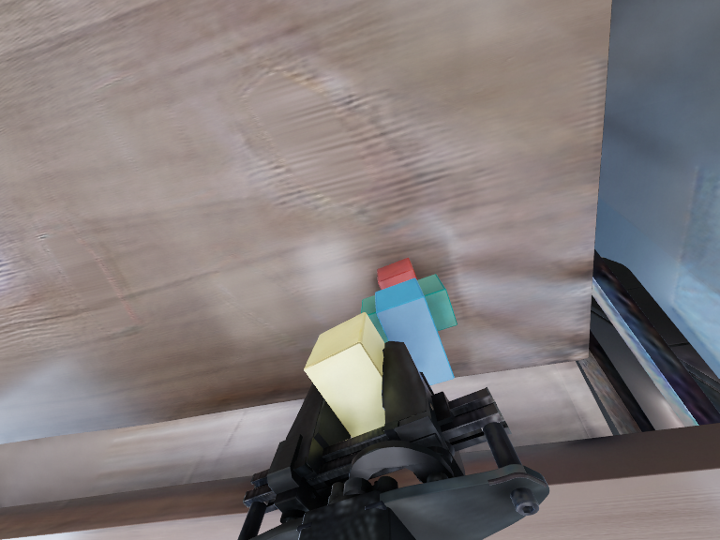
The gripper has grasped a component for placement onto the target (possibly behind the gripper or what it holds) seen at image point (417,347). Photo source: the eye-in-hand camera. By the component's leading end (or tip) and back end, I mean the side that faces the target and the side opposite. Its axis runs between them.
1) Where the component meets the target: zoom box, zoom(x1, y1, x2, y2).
zoom(210, 240, 480, 510)
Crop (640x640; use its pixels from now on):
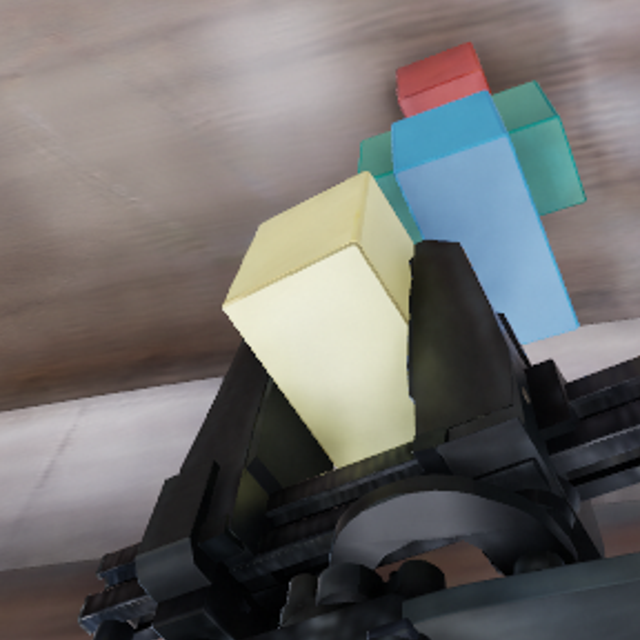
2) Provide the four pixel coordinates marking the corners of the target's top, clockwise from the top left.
(390, 171), (509, 130), (582, 330), (475, 360)
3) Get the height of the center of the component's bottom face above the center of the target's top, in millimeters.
16.2 mm
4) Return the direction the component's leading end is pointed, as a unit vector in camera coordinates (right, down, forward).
[0.08, -0.27, 0.96]
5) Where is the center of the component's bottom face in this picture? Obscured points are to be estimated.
(382, 305)
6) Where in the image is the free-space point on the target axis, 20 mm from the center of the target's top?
(505, 312)
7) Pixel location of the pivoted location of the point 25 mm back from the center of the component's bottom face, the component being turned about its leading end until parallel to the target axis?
(381, 398)
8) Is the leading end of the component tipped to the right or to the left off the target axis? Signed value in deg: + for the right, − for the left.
2
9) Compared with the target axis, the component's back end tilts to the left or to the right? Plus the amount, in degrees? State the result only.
left, 2°
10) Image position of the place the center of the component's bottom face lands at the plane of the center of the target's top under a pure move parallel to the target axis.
(382, 259)
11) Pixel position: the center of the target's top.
(490, 254)
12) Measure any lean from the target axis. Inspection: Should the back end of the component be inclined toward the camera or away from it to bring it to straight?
The back end should be inclined 5° away from the camera.
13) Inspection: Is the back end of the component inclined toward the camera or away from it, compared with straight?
The back end is inclined 5° toward the camera.
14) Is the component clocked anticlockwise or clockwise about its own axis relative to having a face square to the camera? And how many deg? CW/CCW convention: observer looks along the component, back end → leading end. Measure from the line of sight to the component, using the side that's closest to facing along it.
anticlockwise, 33°
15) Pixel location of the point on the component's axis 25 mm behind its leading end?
(376, 390)
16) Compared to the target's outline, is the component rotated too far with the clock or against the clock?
against
